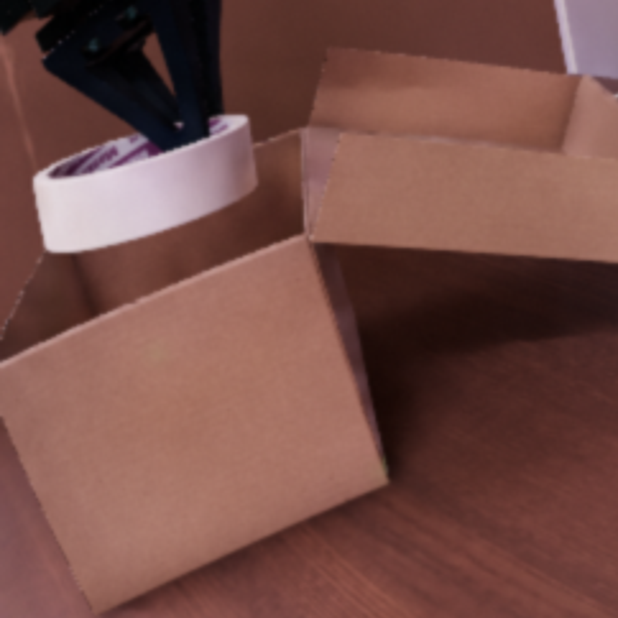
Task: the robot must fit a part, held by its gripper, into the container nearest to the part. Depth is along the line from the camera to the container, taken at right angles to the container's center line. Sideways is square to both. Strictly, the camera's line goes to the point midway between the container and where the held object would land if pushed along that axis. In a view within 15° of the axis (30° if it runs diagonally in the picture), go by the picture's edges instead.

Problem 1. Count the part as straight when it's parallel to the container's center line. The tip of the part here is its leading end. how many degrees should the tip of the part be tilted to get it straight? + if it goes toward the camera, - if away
-2°
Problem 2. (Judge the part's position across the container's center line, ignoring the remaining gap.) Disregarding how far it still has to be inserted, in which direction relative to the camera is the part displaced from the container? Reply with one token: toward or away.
toward
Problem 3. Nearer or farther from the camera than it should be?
nearer
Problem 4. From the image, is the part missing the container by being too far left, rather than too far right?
Yes
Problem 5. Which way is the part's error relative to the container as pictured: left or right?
Left
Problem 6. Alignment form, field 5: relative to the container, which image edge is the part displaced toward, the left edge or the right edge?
Left edge
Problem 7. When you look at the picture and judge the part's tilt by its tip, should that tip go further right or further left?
The tip should go further right.
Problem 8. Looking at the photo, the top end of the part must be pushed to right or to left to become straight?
left
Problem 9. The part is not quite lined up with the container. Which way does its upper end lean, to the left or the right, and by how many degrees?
To the right, 7°
